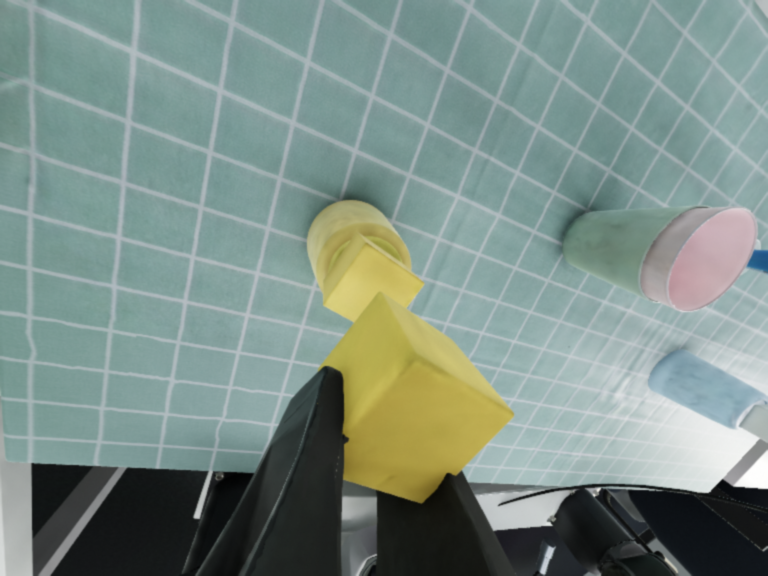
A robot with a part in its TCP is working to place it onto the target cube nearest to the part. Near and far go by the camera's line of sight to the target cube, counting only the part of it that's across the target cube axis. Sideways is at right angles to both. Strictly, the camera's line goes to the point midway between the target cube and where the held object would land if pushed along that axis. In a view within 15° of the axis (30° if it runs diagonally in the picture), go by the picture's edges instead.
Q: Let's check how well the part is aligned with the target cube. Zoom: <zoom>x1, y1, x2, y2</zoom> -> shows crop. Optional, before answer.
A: <zoom>250, 190, 560, 500</zoom>
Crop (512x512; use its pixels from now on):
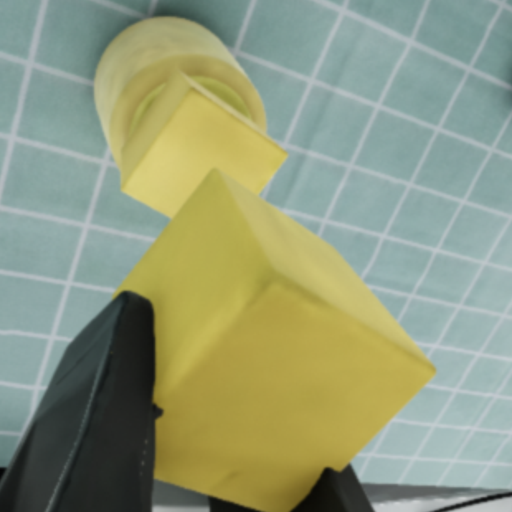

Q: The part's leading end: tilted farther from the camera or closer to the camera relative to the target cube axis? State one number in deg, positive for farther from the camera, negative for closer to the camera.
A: 0

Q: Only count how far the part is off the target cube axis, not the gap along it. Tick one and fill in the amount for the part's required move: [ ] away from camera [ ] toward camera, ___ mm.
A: Toward camera, 7.4 mm

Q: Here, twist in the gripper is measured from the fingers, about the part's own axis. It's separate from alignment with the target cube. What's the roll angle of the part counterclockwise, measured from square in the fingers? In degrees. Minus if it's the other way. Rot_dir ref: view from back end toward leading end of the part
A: -1

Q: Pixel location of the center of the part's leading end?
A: [227, 270]

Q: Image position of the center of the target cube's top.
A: [207, 172]

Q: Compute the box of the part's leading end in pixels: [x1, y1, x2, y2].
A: [109, 164, 335, 357]

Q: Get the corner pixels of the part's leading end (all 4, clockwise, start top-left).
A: [213, 164], [335, 247], [238, 357], [109, 295]

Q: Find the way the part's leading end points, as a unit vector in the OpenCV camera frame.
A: [-0.21, -0.35, 0.91]

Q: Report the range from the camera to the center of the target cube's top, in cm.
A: 12.0 cm

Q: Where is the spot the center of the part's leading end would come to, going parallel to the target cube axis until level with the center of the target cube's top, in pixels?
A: [200, 201]
